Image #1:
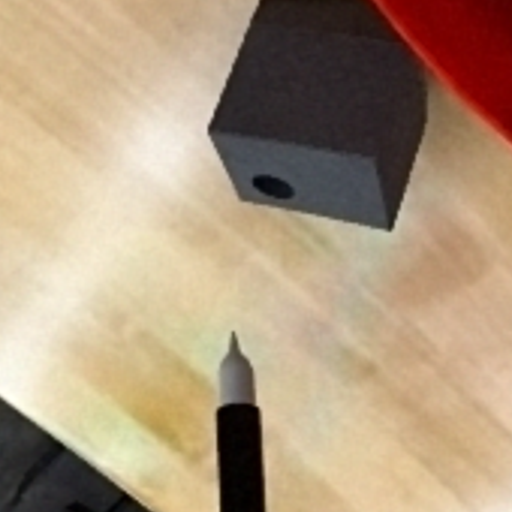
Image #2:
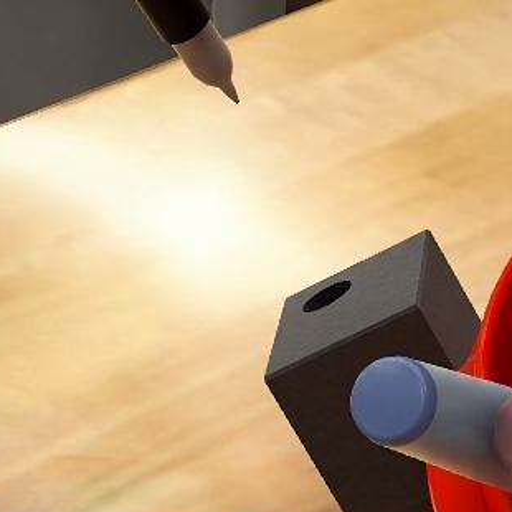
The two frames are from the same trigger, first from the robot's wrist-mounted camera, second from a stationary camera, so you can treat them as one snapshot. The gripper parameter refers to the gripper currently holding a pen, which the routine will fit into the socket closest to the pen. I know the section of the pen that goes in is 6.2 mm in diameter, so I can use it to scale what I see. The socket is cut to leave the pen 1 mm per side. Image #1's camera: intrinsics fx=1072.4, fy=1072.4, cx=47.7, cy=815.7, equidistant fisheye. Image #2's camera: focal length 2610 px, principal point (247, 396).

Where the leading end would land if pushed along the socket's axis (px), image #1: (288, 179)
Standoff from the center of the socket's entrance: 31.7 mm
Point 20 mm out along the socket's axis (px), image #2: (257, 178)
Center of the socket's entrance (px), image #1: (273, 187)
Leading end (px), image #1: (233, 332)
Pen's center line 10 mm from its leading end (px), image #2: (203, 51)
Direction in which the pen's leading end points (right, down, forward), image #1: [0.00, -1.00, 0.05]
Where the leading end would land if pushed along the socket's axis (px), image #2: (349, 294)
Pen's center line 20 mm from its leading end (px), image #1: (239, 439)
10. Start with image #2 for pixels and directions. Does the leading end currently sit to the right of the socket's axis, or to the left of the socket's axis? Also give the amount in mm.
Right, 2.9 mm
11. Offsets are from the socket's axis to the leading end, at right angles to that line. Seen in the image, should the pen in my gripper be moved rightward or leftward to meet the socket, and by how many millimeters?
Leftward, 2.9 mm
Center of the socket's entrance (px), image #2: (326, 296)
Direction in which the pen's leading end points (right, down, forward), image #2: [0.46, 0.62, 0.64]
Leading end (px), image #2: (237, 102)
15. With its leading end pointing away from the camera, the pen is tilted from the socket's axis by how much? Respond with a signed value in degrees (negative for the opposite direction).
22
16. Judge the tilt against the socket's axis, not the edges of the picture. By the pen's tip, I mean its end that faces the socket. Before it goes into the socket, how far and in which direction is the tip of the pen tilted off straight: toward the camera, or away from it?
22° away from the camera
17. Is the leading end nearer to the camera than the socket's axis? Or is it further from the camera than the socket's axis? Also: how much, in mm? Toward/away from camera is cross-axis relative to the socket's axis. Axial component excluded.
Nearer, 4.6 mm
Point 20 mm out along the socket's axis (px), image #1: (239, 279)
